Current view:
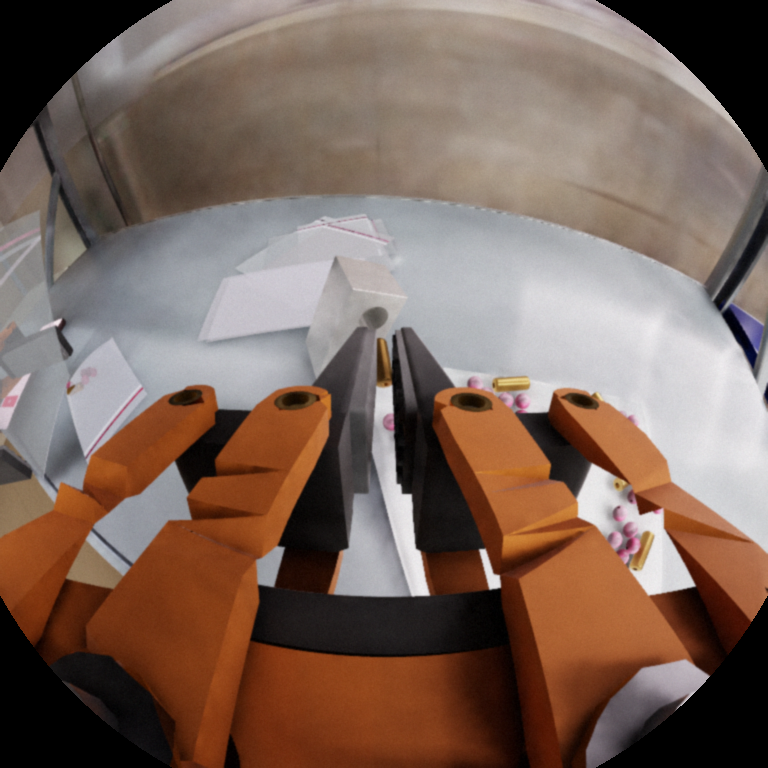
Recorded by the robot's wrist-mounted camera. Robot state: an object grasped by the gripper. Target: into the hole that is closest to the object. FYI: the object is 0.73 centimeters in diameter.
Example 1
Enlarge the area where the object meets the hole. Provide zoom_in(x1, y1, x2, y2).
zoom_in(320, 290, 430, 400)
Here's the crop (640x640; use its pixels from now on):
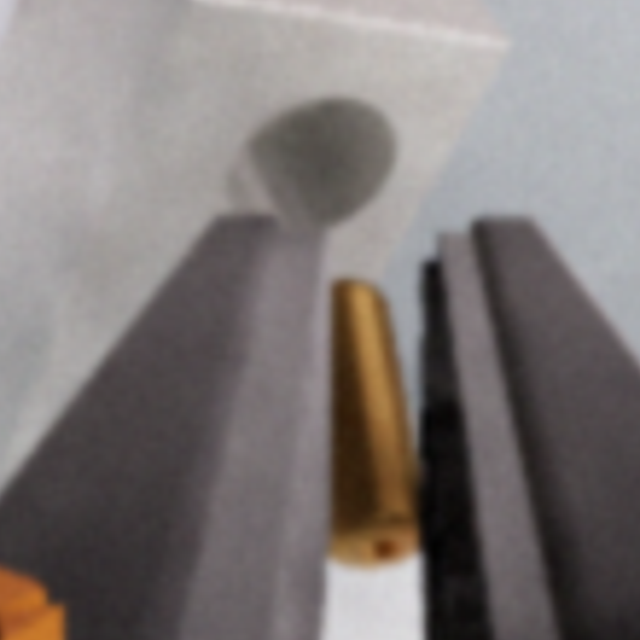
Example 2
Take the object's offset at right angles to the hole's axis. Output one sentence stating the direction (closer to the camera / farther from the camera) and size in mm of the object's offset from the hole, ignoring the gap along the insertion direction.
The object is 3 mm farther from the camera.
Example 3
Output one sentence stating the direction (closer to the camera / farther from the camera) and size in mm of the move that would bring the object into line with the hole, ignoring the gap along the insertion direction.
Move it 3 mm closer to the camera.
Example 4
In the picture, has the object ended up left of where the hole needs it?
Yes
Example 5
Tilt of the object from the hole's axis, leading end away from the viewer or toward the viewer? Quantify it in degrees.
toward, 5°
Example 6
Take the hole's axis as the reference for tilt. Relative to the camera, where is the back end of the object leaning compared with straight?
Away from the camera
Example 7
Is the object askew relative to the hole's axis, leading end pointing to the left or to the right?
right
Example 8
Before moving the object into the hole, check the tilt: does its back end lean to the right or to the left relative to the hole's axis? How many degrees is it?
left, 14°
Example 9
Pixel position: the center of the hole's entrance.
x=312, y=169
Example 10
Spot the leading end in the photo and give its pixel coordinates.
x=336, y=303
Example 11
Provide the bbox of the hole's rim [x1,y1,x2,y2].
[226, 97, 396, 237]
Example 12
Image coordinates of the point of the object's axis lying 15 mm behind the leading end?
x=368, y=490
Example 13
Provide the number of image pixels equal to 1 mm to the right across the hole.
13.9
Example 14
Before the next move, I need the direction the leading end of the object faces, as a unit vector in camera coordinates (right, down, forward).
[-0.15, -0.89, 0.43]
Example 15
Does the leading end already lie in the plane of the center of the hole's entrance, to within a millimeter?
no
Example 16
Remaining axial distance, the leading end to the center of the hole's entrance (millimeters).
10 mm
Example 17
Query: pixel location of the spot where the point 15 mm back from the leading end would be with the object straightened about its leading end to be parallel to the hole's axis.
x=414, y=461
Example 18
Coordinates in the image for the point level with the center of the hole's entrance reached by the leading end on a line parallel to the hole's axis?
x=291, y=214
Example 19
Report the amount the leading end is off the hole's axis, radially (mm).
4 mm
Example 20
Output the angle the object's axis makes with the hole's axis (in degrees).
15°
